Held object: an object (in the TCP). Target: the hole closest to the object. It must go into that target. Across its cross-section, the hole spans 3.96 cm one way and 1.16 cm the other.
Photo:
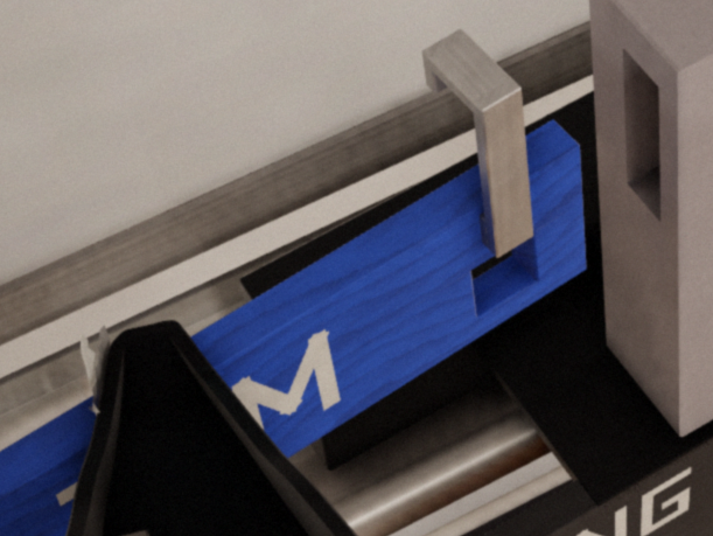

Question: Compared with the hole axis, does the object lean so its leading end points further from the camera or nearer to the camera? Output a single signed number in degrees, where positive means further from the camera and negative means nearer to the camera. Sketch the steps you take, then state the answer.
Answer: Leading end at (570, 196)
50 mm back along its center line: (340, 338)
If it were straight, that would be at (329, 324)
The difference has a component of 2.9 px nearer to the camera
At about 1.09 px/mm, that's 2.9 / 1.09 = 2.7 mm
Its back end leans asin(2.7 / 50) = 3° that way, so its leading end points further from the camera
Final answer: 3

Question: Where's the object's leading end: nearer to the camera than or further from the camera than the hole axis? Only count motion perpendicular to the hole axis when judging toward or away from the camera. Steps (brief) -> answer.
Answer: Leading end at (570, 196), hole at (642, 137)
Gap along the axis ≈ 19.3 mm
Pushed straight in, it lands at (659, 148)
Its miss has a component of 9.8 px nearer to the camera
Scale that way ≈ 1.88 px/mm
Offset = 9.8 / 1.88 = 5.2 mm
Final answer: Nearer

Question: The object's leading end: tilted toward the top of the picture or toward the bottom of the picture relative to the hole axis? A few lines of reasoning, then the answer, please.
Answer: Leading end at (570, 196)
50 mm back along its center line: (340, 338)
If it were straight, that would be at (329, 324)
The difference has a component of 17.4 px toward the bottom of the picture
At about 5.77 px/mm, that's 17.4 / 5.77 = 3.0 mm
Its back end leans asin(3.0 / 50) = 3° that way, so its leading end points toward the top of the picture
Final answer: Up
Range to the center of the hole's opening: 41.2 cm
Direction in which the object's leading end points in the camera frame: [0.80, -0.49, 0.35]
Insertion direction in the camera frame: [0.84, -0.45, 0.30]
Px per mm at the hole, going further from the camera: 1.9
